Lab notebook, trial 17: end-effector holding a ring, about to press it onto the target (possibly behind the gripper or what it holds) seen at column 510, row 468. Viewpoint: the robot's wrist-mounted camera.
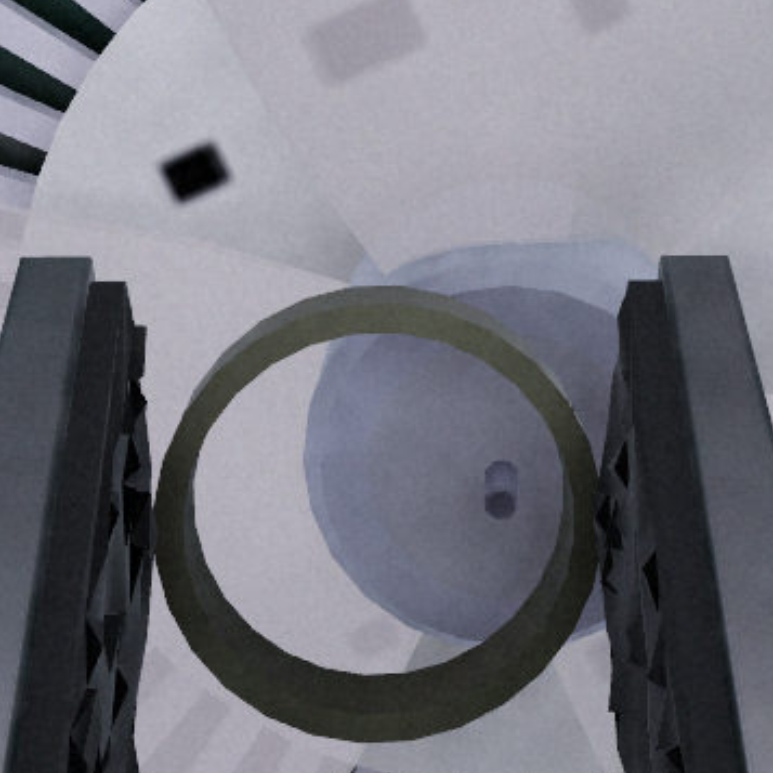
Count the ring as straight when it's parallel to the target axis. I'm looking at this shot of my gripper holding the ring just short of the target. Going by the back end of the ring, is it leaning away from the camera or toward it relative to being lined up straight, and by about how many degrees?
Toward the camera, 6°
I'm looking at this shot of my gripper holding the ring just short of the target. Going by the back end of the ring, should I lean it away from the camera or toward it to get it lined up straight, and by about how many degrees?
Away from the camera, 6°
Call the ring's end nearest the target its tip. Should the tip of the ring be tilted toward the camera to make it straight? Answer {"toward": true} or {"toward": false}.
{"toward": true}
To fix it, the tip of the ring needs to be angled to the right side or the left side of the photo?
It needs to be angled to the right side.
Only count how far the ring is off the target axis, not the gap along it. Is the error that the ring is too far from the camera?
No
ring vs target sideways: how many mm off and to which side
8.9 mm, left
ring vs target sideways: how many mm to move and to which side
8.9 mm, right
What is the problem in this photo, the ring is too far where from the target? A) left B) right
A
